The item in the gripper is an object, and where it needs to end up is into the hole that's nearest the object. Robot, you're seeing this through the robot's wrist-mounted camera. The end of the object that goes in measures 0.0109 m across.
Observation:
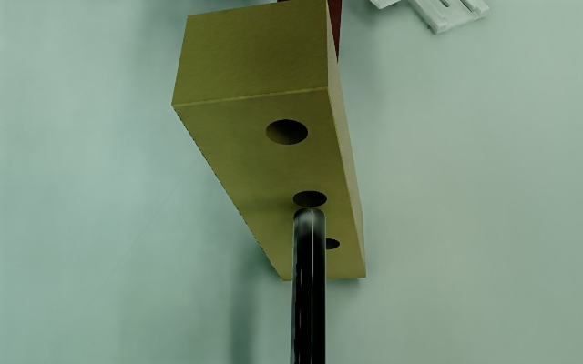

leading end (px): (309, 212)
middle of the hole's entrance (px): (309, 199)
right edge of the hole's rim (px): (327, 199)
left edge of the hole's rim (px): (292, 199)
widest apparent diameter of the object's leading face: 31 px
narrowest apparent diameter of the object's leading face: 12 px
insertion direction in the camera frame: [0.02, -0.86, 0.51]
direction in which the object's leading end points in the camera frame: [0.03, -0.90, 0.43]
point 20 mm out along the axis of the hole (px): (309, 252)
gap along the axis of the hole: 4.1 mm
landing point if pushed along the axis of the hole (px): (309, 201)
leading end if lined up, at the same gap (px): (309, 209)
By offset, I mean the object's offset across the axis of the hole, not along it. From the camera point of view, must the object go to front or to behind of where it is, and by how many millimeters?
To front, 1.8 mm
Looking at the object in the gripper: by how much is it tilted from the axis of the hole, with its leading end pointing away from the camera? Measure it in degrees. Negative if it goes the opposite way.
-5
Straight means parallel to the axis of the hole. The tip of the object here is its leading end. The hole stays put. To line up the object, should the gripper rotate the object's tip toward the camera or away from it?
Rotate the tip 5° away from the camera.
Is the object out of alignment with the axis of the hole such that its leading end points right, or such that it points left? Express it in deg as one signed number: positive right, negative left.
1
